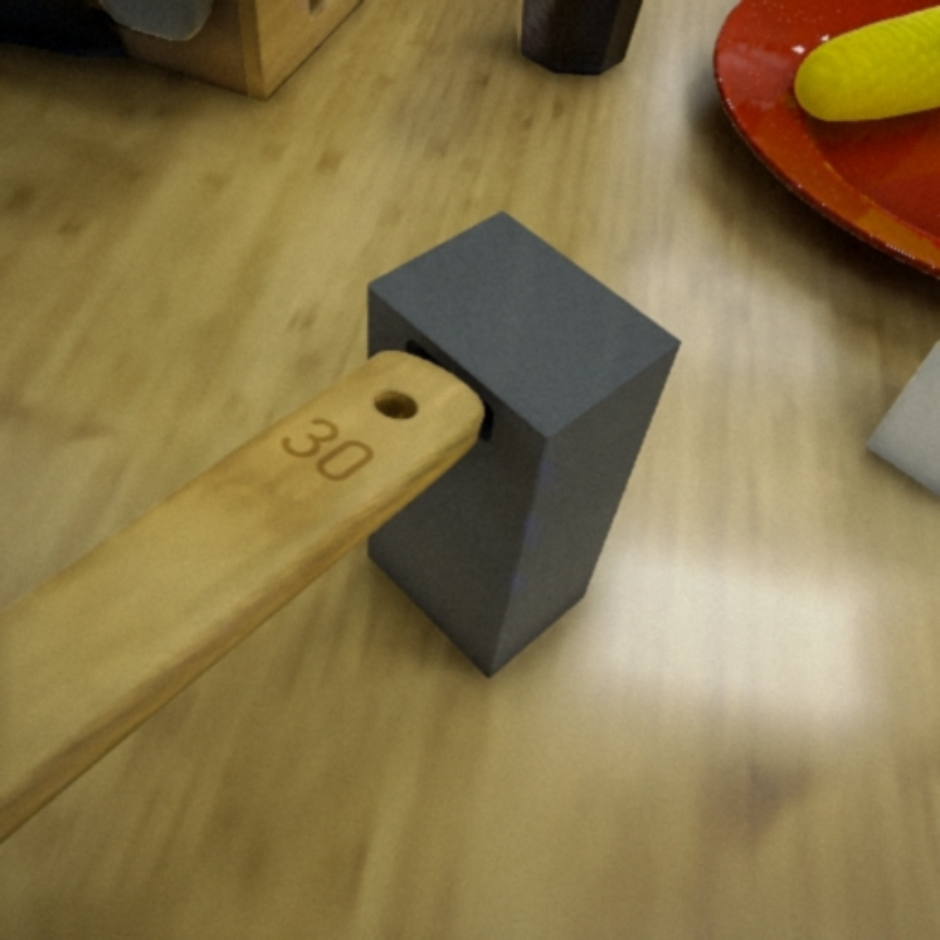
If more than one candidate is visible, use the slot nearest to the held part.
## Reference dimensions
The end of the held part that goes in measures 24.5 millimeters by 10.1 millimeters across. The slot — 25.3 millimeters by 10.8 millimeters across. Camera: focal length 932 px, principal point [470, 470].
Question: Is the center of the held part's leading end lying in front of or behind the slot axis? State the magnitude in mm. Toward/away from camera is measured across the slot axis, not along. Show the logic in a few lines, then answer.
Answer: Leading end at [443, 385], slot at [447, 390]
Gap along the axis ≈ 2.3 mm
Pushed straight in, it lands at [452, 380]
Its miss has a component of 9.3 px toward the viewer
Scale that way ≈ 2.52 px/mm
Offset = 9.3 / 2.52 = 3.7 mm
Final answer: In front, 3.7 mm
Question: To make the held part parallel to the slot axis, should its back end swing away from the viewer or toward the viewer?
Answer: Away
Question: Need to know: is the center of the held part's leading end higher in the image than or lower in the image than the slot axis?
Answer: Higher
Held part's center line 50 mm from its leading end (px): [266, 522]
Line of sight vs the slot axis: 61°
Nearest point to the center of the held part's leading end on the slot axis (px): [439, 395]
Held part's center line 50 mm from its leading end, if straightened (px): [223, 526]
